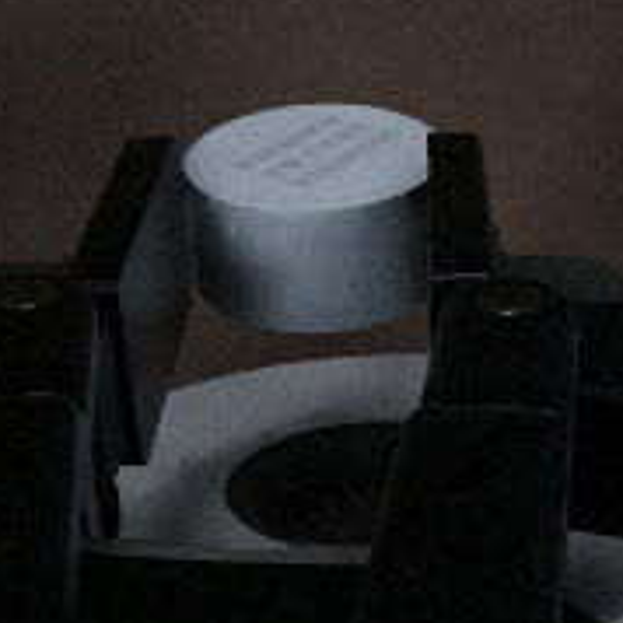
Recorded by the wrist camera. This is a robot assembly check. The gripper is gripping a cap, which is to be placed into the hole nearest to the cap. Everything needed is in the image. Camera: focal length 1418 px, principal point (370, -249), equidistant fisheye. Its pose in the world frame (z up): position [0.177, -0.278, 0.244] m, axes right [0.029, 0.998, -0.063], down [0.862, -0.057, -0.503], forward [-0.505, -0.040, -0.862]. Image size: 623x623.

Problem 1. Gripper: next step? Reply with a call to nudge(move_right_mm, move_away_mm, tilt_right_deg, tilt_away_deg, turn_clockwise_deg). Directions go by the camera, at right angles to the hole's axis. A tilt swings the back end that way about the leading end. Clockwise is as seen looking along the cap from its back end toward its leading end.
nudge(4.3, 0.6, 0, 9, 0)
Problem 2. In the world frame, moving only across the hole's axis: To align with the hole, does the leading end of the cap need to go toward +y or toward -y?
+y
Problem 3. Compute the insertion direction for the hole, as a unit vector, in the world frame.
[0.88, 0.00, -0.48]
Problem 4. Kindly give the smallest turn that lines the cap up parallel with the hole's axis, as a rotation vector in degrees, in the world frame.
[0, -9, 1]
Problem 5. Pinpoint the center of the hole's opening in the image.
(371, 481)
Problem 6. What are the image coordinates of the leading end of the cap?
(322, 269)
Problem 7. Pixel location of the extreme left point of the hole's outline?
(240, 488)
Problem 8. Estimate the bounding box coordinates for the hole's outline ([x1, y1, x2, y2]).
[240, 427, 503, 545]
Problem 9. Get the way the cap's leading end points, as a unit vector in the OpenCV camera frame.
[0.05, 0.99, 0.13]
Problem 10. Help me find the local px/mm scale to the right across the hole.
8.1
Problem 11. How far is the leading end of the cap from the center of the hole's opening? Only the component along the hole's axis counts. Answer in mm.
29.5 mm
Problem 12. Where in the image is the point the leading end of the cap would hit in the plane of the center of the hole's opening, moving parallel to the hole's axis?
(337, 485)
